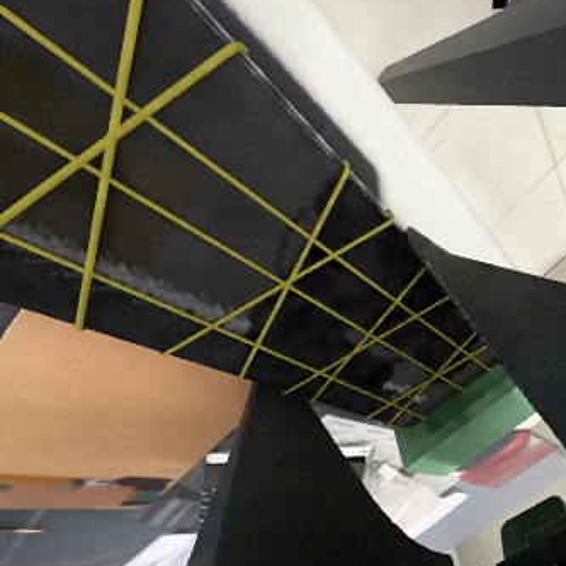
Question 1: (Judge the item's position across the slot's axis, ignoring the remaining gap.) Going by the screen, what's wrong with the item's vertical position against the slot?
It's low

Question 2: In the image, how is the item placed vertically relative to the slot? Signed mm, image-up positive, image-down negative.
-5 mm

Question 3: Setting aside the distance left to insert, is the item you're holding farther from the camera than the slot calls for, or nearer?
Farther

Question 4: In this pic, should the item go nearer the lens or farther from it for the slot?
Nearer
